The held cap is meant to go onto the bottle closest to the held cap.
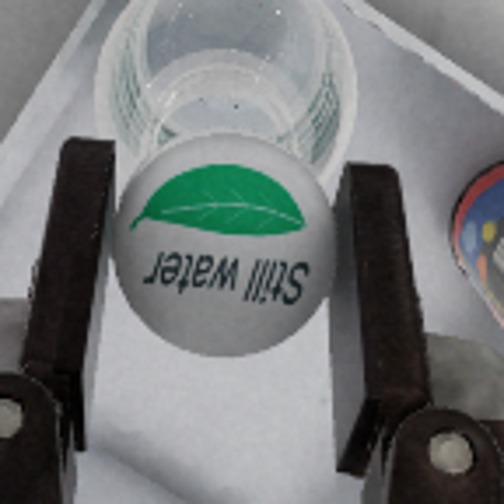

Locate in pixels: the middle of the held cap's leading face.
(221, 232)

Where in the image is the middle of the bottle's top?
(218, 163)

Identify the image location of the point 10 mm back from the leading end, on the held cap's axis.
(224, 241)

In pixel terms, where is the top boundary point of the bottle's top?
(218, 81)

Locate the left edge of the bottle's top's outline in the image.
(136, 162)

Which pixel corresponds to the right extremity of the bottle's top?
(300, 164)

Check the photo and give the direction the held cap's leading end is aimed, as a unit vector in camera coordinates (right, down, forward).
[0.00, -0.07, 1.00]

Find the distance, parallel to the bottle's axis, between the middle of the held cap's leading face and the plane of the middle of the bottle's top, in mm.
Can't tell exactly when looking along the axis: probably 0 to 14 mm. A side view would help.

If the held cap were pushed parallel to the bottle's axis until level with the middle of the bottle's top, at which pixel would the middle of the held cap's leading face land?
(222, 222)

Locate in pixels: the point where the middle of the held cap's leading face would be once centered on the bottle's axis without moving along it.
(217, 171)

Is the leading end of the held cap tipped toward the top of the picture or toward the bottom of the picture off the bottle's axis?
Down

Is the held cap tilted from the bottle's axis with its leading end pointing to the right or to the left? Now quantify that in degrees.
3° left

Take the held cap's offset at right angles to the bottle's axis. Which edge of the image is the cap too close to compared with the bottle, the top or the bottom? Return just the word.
bottom

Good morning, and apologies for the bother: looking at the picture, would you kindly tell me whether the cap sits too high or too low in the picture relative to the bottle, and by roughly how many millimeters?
Too low, by 9.6 mm

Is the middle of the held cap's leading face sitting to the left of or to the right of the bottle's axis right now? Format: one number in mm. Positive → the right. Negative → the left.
0.7
